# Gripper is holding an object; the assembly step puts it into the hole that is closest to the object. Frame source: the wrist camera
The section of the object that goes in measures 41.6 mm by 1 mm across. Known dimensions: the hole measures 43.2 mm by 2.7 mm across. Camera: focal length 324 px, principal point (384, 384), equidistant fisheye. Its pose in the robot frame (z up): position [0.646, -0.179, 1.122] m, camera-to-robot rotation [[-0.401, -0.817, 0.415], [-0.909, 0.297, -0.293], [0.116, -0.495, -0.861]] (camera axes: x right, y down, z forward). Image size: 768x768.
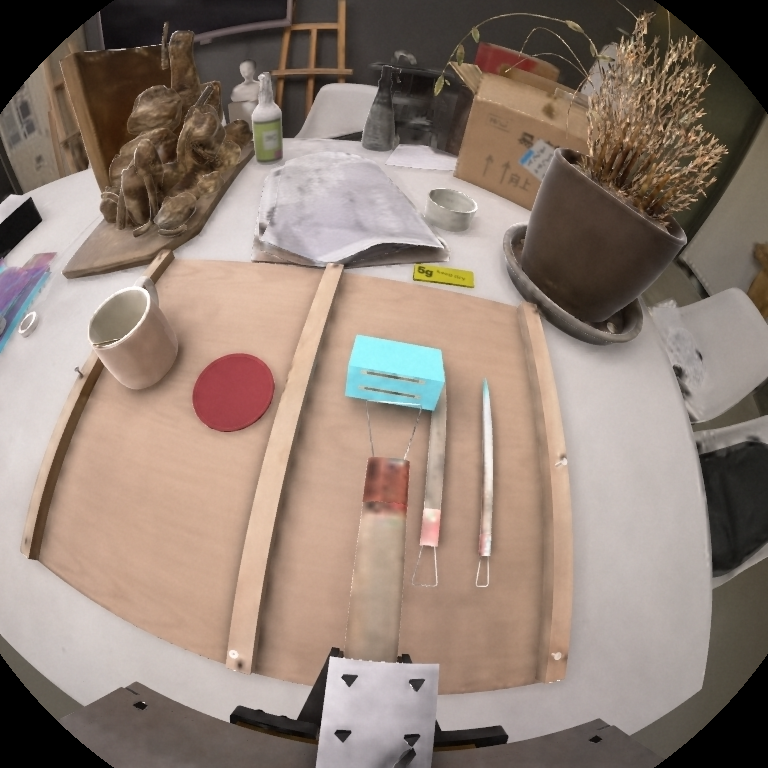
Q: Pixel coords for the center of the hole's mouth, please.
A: (393, 377)

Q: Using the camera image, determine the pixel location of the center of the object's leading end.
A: (394, 402)

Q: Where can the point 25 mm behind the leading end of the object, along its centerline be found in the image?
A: (391, 430)

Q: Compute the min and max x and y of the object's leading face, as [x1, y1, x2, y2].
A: [366, 399, 421, 404]

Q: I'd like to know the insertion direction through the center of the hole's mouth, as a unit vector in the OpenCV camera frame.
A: [0.07, -0.64, 0.77]

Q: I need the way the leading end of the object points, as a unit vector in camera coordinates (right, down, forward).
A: [0.09, -0.75, 0.66]

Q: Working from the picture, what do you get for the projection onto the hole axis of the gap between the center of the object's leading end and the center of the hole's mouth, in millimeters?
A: 30

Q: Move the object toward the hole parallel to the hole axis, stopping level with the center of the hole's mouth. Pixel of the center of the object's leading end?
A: (396, 376)

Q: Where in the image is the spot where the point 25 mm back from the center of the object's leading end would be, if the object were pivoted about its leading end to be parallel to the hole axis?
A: (392, 427)

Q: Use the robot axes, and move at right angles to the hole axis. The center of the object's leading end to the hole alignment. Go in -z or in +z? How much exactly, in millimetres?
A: 1 mm -z

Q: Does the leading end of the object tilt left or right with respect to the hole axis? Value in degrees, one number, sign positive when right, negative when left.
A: 0

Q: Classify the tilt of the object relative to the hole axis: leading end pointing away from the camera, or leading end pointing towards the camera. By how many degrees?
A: 9° towards

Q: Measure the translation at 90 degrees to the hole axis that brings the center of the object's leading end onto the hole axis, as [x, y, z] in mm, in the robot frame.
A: [0.9, 2.0, -0.6]

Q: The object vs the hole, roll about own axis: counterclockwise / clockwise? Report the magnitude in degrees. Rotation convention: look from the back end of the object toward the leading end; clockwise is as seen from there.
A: 7° counterclockwise

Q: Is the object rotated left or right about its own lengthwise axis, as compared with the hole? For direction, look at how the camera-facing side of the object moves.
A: left

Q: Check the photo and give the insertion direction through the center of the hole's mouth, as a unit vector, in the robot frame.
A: [0.81, -0.48, -0.34]

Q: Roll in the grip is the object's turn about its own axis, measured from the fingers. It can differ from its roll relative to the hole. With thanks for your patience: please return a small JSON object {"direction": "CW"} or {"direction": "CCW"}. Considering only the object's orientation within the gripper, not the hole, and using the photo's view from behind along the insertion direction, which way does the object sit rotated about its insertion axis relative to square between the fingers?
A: {"direction": "CCW"}

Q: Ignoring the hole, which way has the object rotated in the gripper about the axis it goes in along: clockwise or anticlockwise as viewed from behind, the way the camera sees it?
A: anticlockwise

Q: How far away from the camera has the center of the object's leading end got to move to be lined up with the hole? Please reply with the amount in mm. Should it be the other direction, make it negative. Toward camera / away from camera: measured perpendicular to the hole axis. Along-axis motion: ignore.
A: 0

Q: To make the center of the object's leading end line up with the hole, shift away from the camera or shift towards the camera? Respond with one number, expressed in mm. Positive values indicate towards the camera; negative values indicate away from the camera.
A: 0
